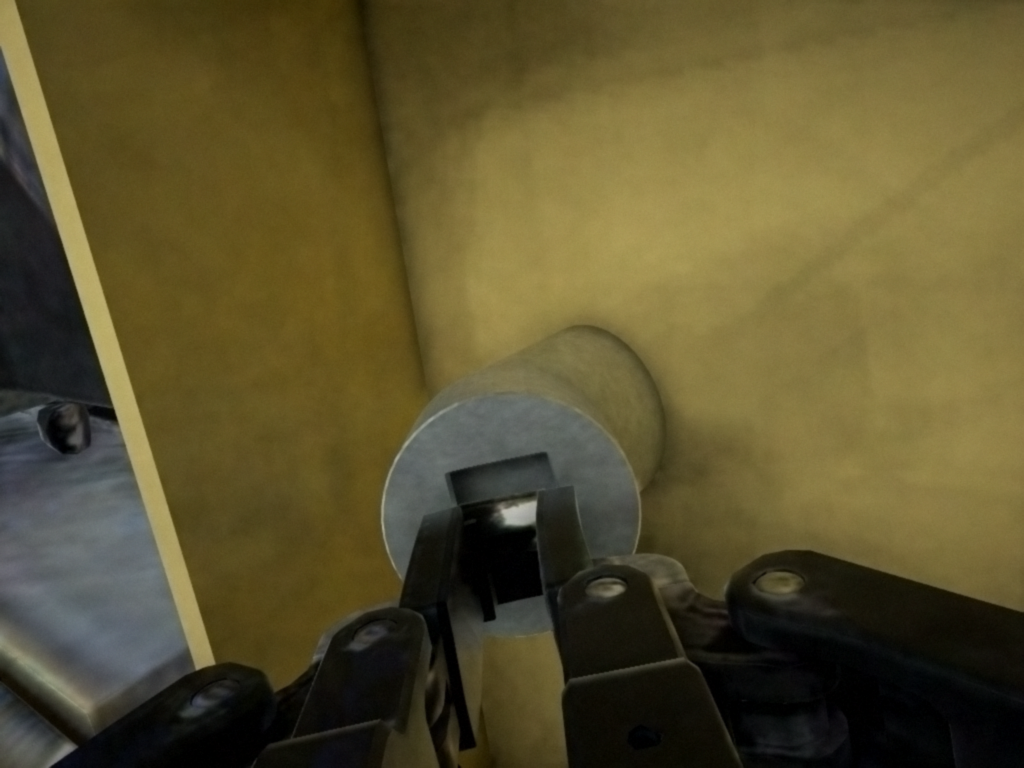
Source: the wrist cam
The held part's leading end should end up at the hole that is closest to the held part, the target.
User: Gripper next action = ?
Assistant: It's lined up and straight, so push it straight in.
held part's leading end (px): (514, 546)
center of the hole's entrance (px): (511, 519)
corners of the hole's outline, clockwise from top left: (443, 472), (551, 449), (576, 565), (472, 586)
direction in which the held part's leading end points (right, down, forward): [0.02, -0.18, 0.98]
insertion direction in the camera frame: [0.00, -0.19, 0.98]
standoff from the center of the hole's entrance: 14 mm
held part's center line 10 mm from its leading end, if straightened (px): (515, 570)
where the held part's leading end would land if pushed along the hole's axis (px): (514, 518)
